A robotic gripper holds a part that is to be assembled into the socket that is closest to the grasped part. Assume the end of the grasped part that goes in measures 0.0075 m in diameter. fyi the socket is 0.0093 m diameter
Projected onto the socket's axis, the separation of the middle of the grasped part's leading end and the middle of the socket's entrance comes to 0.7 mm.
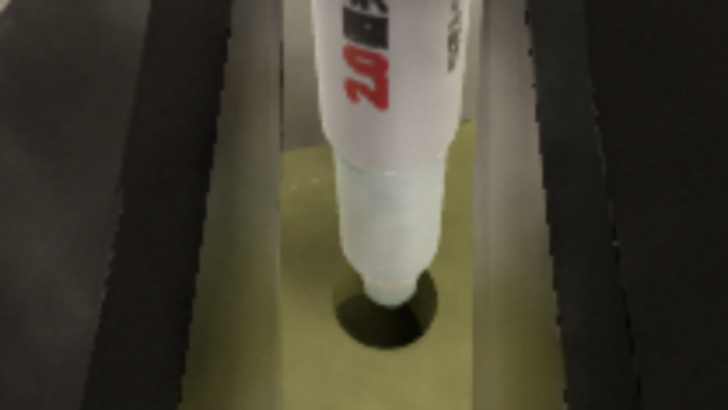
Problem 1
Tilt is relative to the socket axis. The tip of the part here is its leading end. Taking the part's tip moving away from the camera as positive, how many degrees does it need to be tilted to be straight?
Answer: 4°

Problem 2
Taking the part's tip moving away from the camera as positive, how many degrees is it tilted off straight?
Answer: -4°

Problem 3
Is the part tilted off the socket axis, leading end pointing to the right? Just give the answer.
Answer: yes

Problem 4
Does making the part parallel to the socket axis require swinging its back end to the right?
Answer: yes
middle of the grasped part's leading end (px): (389, 300)
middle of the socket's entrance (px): (385, 298)
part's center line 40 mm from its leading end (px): (390, 64)
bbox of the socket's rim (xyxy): [332, 248, 437, 349]
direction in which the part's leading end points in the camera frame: [0.03, 0.45, 0.89]
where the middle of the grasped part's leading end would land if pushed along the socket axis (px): (389, 303)
